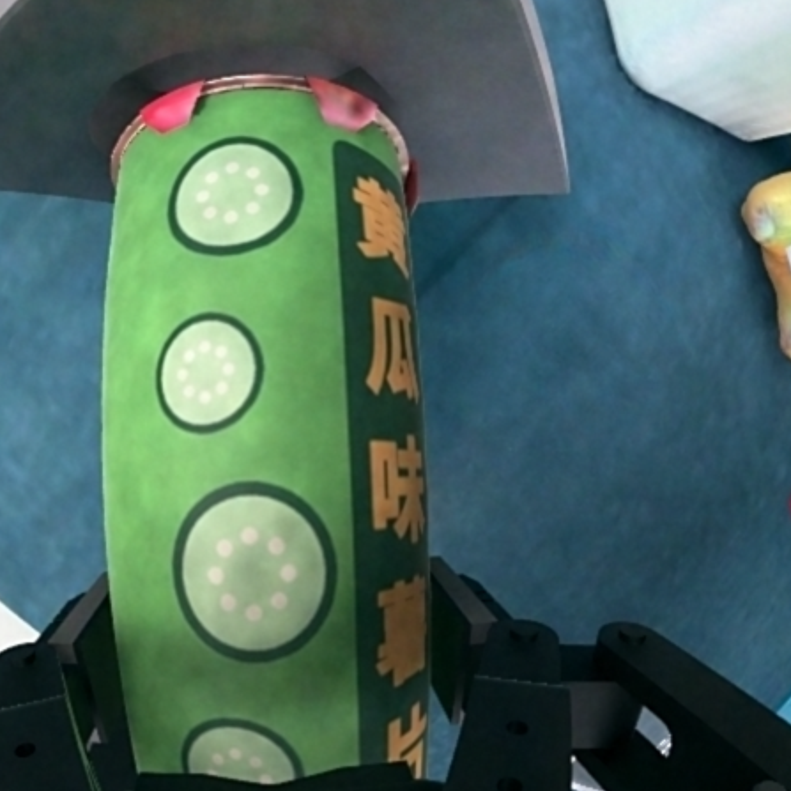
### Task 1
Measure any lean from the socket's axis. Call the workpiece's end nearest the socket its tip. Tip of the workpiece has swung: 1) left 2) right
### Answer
2
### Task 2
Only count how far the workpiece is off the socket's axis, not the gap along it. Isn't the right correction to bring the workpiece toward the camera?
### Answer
Yes
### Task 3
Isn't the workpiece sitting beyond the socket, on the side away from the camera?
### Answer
Yes
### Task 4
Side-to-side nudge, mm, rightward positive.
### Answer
-4 mm
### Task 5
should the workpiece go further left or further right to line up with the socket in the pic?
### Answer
further left
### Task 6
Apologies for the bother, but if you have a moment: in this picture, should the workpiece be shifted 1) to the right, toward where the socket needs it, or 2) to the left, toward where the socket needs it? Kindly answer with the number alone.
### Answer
2
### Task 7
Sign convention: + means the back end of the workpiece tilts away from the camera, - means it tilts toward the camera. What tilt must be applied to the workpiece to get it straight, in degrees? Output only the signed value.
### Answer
+15
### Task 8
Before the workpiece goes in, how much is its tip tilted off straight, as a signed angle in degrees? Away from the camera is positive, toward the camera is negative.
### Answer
+15°
